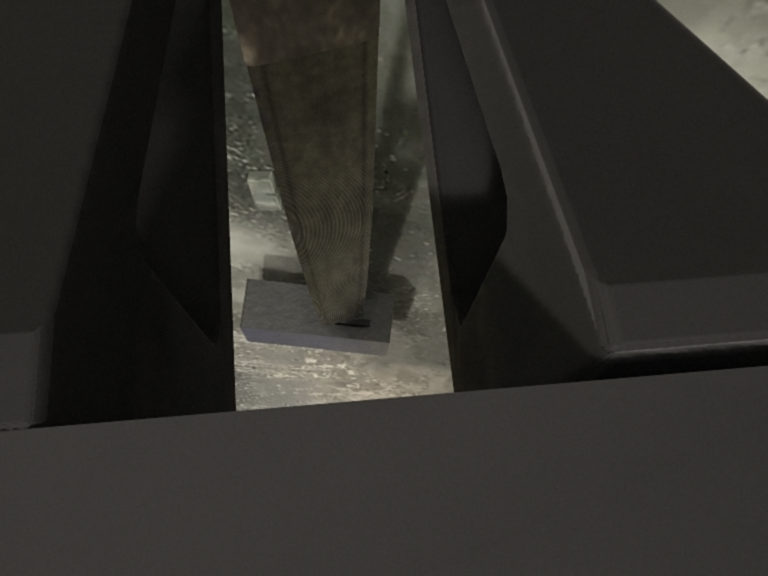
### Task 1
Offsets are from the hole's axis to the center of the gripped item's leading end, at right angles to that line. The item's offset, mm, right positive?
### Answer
-1.9 mm
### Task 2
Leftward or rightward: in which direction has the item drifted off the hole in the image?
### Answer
Leftward
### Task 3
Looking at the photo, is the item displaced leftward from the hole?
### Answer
Yes
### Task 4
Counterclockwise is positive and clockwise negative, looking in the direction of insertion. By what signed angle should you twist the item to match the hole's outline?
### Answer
-21.0°
